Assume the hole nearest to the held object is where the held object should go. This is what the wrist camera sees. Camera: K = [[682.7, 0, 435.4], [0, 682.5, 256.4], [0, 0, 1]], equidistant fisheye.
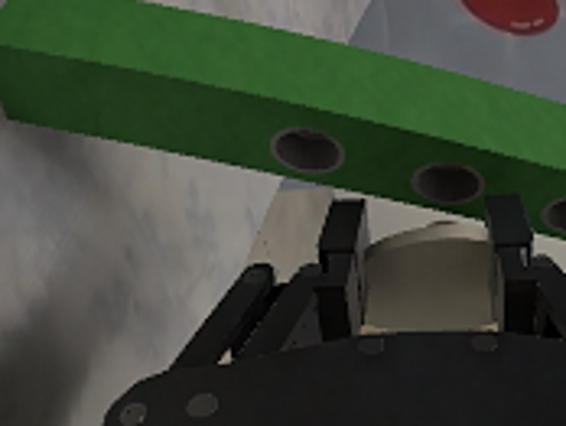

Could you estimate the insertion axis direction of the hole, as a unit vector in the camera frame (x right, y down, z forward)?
[0.07, -0.88, 0.48]
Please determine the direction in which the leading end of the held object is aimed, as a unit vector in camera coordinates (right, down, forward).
[-0.03, -0.88, 0.47]
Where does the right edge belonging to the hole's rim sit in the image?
[479, 186]
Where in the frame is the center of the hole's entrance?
[448, 184]
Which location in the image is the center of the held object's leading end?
[444, 227]
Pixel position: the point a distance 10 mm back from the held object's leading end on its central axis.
[446, 266]
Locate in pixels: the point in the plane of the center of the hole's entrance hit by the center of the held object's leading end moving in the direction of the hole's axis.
[447, 184]
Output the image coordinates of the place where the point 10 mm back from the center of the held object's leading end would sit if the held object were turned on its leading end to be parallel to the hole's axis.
[441, 266]
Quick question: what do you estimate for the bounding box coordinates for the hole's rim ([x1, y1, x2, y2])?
[416, 165, 479, 201]
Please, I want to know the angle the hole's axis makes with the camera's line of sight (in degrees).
55
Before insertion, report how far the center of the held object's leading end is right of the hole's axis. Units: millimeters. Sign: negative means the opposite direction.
-0.2
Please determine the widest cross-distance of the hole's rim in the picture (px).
64
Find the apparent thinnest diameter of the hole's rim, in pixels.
36
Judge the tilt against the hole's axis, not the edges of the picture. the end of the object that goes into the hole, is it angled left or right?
left
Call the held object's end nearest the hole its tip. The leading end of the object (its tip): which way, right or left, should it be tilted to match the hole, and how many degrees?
Right, 6°
